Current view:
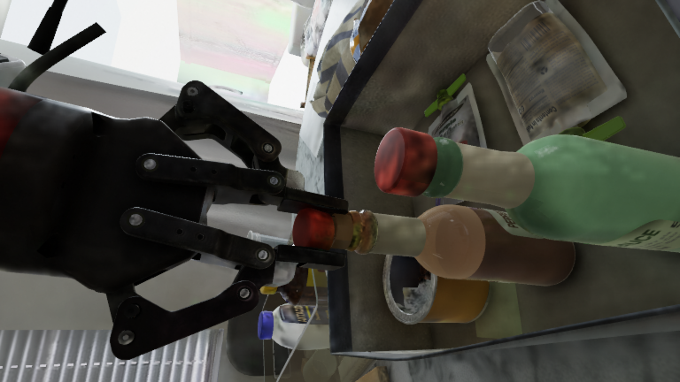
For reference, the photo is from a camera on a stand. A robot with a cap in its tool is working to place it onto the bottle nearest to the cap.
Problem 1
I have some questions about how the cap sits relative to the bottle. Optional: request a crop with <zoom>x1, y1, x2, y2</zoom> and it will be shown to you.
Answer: <zoom>280, 170, 380, 270</zoom>
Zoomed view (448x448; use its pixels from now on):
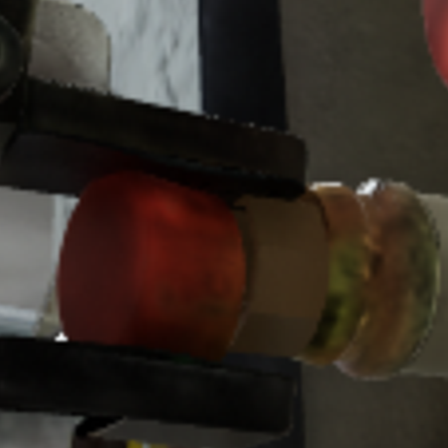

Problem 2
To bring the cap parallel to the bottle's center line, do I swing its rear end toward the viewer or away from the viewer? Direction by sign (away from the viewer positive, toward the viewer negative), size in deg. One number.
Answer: +13
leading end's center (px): (190, 287)
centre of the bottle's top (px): (227, 271)
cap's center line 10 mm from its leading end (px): (123, 274)
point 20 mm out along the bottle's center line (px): (77, 255)
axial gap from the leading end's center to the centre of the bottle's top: 5 mm
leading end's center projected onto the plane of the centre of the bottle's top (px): (226, 291)
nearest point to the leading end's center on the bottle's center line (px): (191, 267)
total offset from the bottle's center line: 3 mm
